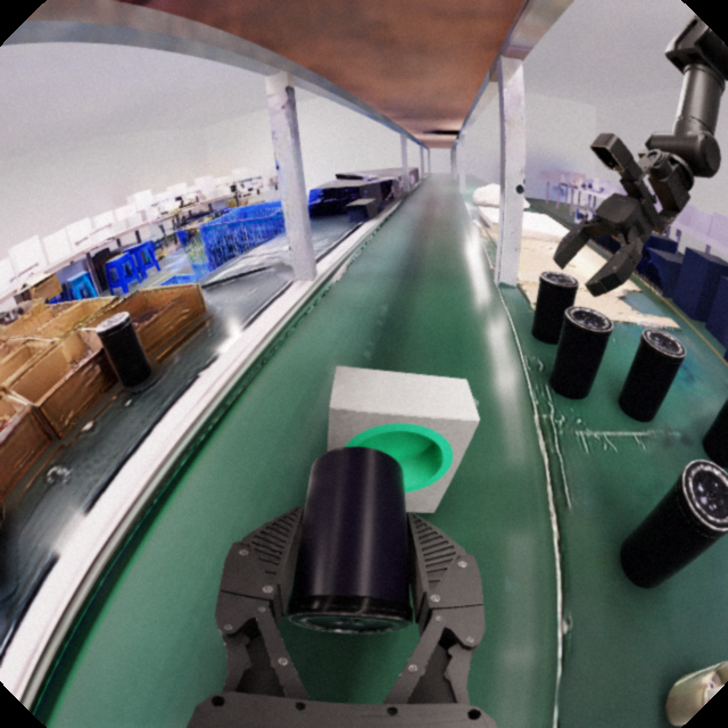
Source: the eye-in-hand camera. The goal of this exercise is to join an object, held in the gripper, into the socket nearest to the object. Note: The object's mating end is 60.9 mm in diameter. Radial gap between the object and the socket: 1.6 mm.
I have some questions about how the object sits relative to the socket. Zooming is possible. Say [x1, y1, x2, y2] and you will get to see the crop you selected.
[170, 358, 540, 728]
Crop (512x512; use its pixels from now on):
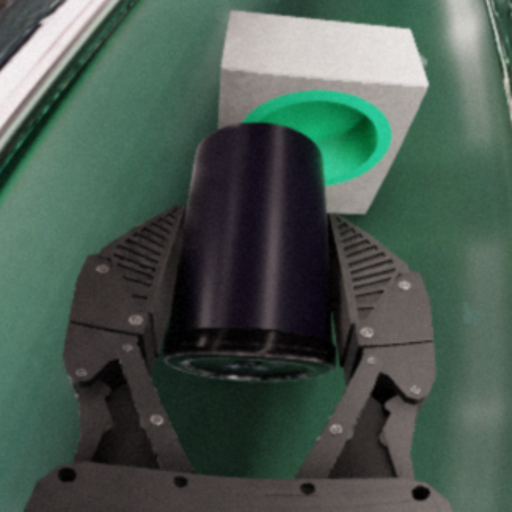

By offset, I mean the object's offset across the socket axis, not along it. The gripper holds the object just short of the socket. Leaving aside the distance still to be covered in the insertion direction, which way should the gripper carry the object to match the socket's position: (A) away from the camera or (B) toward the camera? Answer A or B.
A

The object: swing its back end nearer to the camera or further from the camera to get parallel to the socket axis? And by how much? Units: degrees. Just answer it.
1° nearer
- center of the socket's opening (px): [314, 144]
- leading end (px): [259, 162]
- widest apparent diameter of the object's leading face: 128 px
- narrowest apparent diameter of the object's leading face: 73 px
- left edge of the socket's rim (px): [249, 144]
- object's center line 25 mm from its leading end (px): [257, 207]
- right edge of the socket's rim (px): [377, 143]
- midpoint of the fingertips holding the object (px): [256, 228]
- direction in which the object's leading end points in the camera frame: [0.03, -0.58, 0.81]
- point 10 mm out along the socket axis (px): [314, 160]
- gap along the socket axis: 13 mm
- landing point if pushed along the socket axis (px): [260, 141]
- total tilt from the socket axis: 1°
